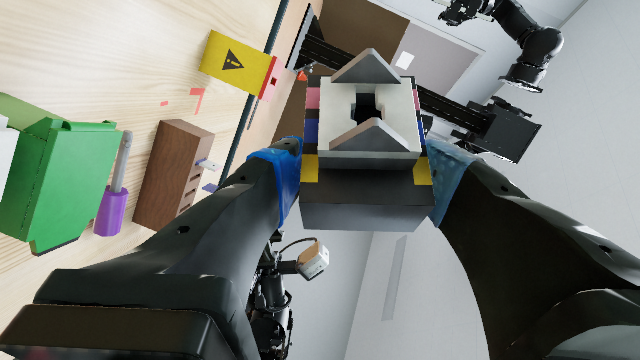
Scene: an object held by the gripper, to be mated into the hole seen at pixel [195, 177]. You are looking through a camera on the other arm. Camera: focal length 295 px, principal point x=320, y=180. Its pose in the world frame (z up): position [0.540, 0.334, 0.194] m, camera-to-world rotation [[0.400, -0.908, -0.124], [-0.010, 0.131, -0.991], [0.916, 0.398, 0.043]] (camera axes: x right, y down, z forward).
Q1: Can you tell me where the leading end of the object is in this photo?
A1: x=205, y=185
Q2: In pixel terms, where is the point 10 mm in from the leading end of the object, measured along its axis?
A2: x=212, y=188
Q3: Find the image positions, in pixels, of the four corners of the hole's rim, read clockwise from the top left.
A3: x=190, y=177, x=200, y=172, x=199, y=177, x=189, y=182
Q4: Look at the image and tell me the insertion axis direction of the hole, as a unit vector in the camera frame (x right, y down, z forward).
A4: [-0.92, -0.40, -0.04]
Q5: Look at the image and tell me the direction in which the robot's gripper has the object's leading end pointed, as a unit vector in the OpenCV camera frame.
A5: [-0.94, -0.35, -0.04]
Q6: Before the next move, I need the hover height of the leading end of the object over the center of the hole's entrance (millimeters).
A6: 14.6 mm
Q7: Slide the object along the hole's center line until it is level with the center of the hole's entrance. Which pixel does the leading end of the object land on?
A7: x=195, y=181
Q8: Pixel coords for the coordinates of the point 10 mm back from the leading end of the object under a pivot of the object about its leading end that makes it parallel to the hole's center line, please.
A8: x=212, y=188
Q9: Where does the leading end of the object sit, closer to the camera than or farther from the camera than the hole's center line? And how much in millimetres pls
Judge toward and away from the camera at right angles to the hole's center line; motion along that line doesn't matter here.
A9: Unclear from this view: somewhere between 2.0 mm farther and 19.0 mm farther. A closer look or another angle would help.
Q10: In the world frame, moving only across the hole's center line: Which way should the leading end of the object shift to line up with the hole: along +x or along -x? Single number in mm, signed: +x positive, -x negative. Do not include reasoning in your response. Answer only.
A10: 7.6
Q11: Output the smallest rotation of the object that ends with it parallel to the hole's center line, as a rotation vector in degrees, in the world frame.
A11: [0, -3, 0]
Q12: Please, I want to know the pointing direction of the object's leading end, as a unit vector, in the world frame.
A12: [-0.05, 0.00, -1.00]
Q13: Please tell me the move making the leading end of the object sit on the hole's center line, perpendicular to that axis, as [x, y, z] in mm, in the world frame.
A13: [7.6, 8.2, 0.0]
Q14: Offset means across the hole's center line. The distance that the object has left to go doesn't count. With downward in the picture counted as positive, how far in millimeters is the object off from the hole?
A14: +5.0 mm
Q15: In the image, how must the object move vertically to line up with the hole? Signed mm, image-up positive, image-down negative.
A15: +5.0 mm
